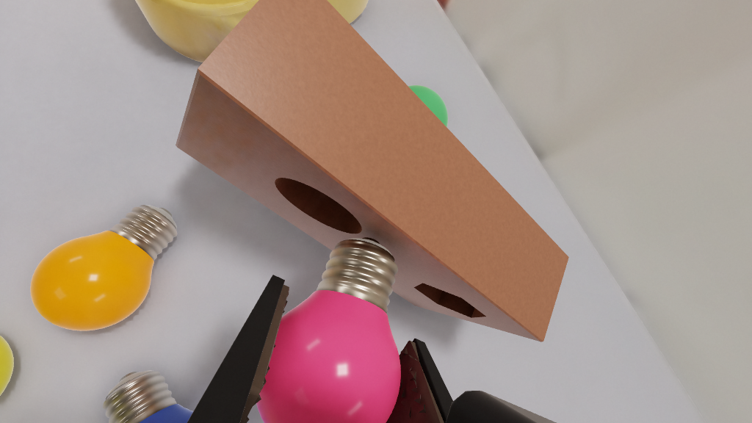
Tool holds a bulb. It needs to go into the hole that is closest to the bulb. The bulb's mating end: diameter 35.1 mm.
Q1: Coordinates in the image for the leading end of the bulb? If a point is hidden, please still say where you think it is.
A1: (371, 240)
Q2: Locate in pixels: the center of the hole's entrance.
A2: (318, 207)
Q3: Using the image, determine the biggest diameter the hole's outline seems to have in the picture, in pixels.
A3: 99 px
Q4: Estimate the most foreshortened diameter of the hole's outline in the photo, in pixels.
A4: 27 px
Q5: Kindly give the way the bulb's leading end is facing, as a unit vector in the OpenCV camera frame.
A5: [0.27, -0.83, 0.49]
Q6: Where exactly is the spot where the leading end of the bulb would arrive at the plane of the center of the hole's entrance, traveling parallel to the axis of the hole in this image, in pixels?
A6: (373, 236)
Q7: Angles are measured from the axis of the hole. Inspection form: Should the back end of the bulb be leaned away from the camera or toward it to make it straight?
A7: The back end should be leaned 10.8° away from the camera.
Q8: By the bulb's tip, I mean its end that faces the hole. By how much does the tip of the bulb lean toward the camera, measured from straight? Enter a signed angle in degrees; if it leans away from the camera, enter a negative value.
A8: -10.8°
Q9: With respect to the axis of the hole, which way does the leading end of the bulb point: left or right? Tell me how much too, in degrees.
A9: Left, 8.2°
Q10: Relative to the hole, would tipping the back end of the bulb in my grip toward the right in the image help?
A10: No
